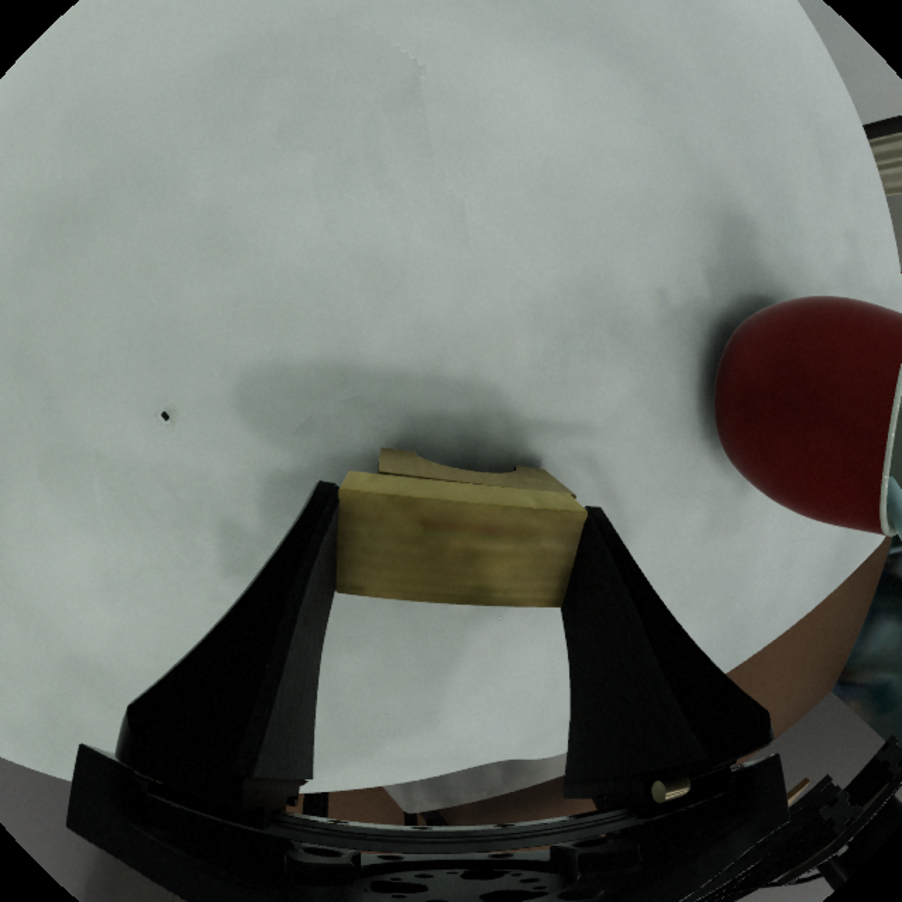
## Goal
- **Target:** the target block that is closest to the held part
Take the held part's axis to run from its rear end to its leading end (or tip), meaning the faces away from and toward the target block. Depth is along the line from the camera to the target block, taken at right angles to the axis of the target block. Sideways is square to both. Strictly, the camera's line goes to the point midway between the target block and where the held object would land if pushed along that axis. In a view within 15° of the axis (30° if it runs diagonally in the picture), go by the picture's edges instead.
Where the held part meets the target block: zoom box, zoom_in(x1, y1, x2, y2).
zoom_in(230, 310, 730, 810)
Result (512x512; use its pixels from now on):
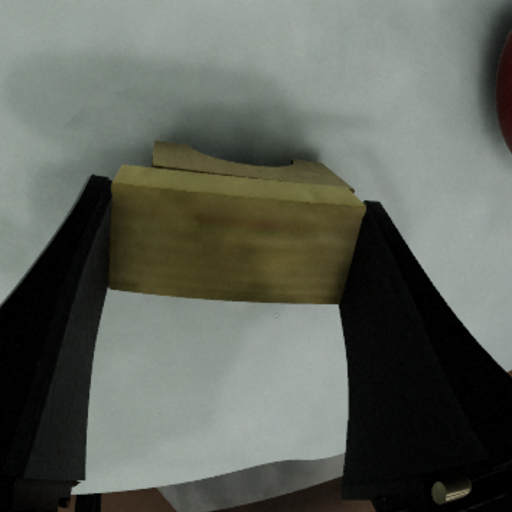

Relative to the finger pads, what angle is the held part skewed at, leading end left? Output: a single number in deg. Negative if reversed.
0

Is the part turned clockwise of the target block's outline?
No.

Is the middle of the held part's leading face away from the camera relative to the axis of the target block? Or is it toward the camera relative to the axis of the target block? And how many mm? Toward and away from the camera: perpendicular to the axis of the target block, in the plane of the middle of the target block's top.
toward, 4.9 mm

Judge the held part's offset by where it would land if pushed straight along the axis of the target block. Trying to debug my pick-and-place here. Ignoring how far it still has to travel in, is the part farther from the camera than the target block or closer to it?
Closer

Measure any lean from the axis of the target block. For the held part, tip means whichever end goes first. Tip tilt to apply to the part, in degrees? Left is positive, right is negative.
+3°

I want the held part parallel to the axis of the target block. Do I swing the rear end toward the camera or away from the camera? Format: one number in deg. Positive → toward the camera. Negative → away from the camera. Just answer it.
-2

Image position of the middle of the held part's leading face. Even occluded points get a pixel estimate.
(231, 227)

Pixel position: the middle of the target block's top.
(250, 226)

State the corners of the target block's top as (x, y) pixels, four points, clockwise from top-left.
(150, 163), (356, 188), (331, 274), (139, 261)

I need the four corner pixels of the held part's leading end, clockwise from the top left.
(121, 163), (347, 186), (325, 277), (117, 261)

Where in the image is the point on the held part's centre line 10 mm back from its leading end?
(234, 244)

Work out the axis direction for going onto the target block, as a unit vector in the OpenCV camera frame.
[-0.14, -0.25, 0.96]

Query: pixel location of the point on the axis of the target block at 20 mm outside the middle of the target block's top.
(266, 261)

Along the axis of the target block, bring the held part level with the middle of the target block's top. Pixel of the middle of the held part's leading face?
(228, 218)

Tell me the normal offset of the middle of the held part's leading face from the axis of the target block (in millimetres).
7.0 mm

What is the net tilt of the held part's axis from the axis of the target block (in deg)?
4°
